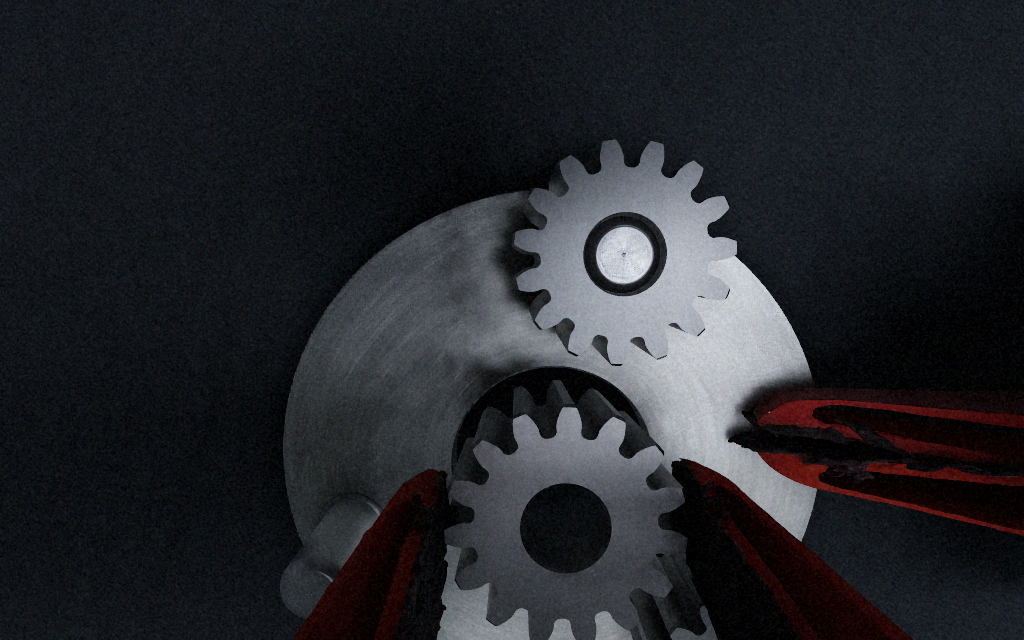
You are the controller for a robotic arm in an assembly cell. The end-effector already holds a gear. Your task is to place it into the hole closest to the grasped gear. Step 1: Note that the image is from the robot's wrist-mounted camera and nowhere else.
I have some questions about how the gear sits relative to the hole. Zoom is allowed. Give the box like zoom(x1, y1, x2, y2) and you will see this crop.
zoom(300, 190, 750, 640)
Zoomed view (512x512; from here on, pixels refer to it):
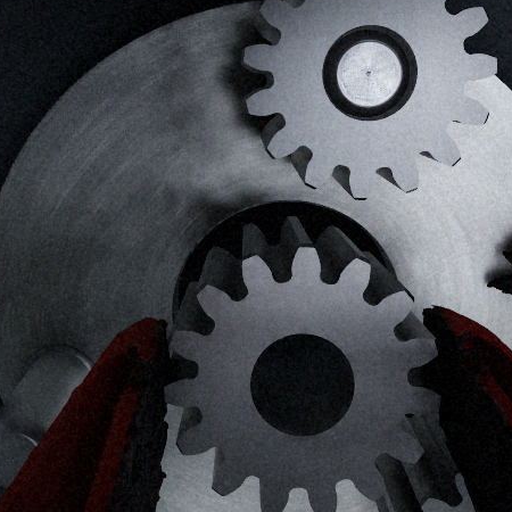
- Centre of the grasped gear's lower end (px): (288, 322)
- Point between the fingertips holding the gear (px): (293, 359)
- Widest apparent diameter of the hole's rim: 226 px
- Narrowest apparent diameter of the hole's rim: 214 px
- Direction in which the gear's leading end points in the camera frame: [0.01, -0.03, 1.00]
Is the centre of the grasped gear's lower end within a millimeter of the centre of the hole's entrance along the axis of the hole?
No
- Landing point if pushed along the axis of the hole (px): (283, 295)
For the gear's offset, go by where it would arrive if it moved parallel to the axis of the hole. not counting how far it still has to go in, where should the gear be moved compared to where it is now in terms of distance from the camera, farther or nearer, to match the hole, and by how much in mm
farther, 4.1 mm
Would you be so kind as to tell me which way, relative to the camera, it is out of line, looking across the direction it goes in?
Toward the camera
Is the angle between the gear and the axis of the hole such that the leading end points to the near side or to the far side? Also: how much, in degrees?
Far side, 5°
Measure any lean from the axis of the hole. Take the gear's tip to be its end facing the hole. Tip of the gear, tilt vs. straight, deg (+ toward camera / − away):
-5°
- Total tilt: 5°
